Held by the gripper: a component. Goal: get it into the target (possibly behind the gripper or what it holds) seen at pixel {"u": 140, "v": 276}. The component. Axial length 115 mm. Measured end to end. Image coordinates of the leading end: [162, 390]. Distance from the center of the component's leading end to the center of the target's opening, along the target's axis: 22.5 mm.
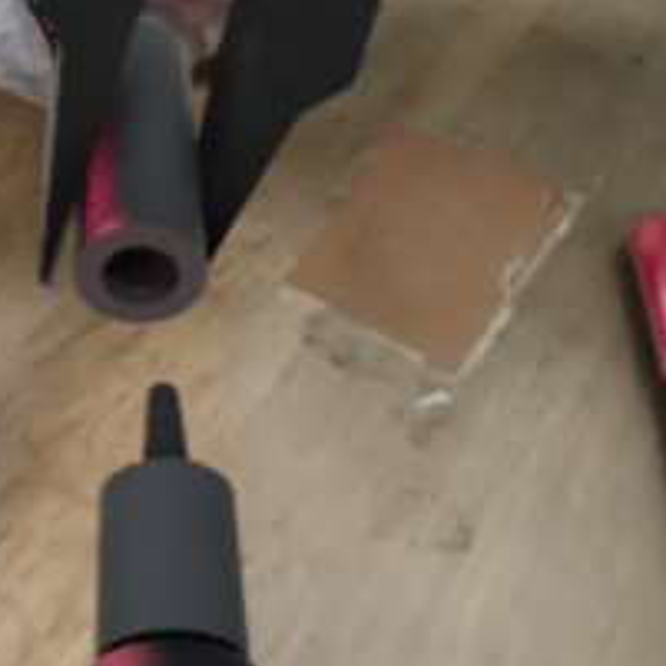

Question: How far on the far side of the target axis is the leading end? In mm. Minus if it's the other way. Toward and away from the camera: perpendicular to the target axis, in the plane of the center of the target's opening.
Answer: -6
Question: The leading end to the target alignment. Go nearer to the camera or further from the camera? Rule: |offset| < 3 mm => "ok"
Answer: further
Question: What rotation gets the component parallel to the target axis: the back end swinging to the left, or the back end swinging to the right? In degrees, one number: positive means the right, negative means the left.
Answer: 0
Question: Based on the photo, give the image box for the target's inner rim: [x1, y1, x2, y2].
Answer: [100, 246, 179, 304]
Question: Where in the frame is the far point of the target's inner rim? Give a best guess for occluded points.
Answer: [141, 304]
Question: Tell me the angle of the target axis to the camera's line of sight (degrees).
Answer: 42 degrees
